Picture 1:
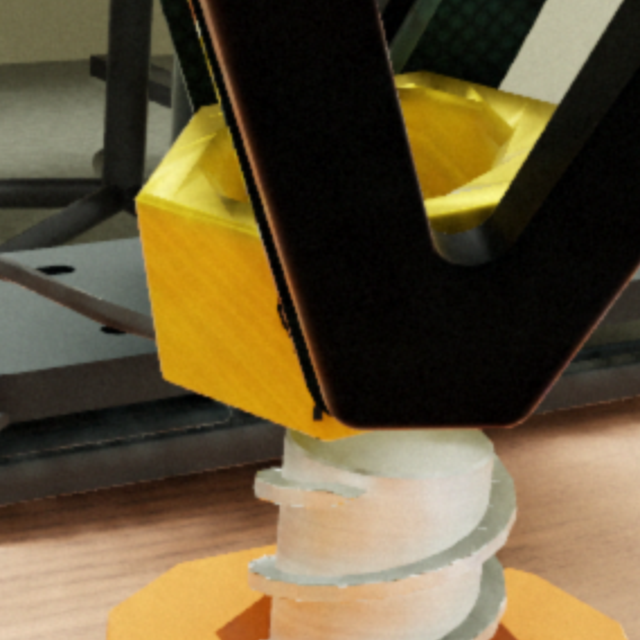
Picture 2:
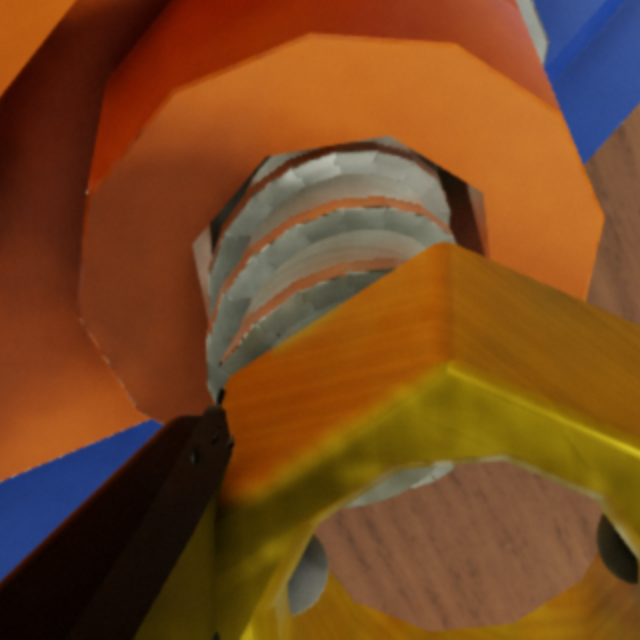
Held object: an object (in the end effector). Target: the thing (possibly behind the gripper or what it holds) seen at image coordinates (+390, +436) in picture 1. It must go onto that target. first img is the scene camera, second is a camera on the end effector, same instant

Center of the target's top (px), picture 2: (351, 424)
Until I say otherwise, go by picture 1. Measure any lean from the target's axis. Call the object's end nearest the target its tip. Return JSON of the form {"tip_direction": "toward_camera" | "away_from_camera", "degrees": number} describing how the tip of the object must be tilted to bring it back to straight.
{"tip_direction": "toward_camera", "degrees": 10}
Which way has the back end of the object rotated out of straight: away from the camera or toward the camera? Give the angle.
Toward the camera, 10°
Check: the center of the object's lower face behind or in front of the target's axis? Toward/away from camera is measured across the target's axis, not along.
Behind
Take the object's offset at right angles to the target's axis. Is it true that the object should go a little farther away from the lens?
No
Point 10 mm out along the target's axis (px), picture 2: (363, 538)
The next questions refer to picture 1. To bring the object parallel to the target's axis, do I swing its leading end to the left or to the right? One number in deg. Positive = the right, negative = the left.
-9
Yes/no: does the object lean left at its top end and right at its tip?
yes
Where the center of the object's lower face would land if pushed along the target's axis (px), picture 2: (448, 413)
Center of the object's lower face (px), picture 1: (375, 335)
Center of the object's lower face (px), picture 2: (460, 476)
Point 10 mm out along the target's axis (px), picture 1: (401, 311)
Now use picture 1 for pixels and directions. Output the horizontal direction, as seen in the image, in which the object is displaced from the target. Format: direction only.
left
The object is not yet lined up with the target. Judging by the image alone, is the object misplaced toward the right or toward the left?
Toward the left
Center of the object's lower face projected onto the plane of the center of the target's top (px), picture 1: (369, 406)
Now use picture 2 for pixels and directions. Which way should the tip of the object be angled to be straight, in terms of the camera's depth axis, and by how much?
Toward the camera, 12°
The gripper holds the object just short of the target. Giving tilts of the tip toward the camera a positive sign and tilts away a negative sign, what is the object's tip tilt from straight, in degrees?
-12°
